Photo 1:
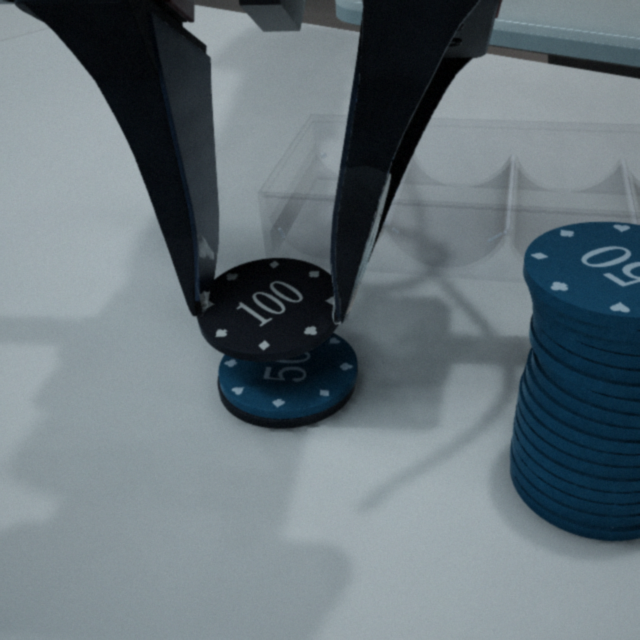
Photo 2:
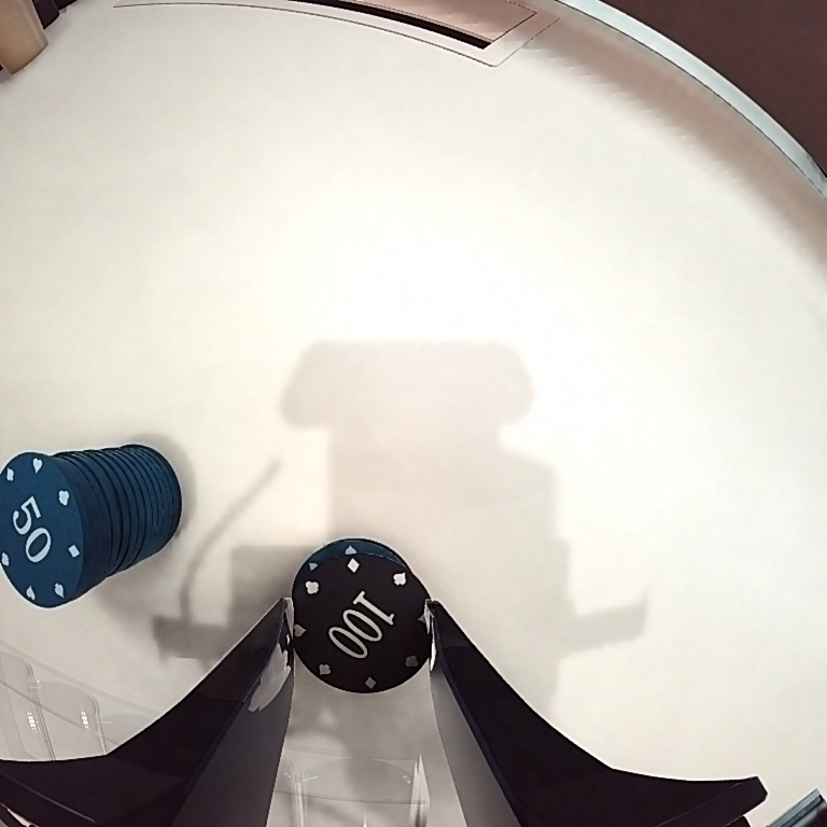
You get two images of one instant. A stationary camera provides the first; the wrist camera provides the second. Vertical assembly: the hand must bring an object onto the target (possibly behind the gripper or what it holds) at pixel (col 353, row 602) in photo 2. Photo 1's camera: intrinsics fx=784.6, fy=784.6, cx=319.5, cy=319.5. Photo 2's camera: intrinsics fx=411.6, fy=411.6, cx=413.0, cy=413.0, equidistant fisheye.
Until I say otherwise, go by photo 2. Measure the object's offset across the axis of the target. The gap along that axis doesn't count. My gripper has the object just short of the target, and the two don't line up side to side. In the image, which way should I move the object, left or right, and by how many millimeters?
Left, 3.5 mm
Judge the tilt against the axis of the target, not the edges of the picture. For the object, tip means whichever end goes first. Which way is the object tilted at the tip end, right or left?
Right
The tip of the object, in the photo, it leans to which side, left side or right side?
right
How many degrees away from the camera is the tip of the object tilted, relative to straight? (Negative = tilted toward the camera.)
7°
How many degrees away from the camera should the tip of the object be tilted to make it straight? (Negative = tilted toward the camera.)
-7°
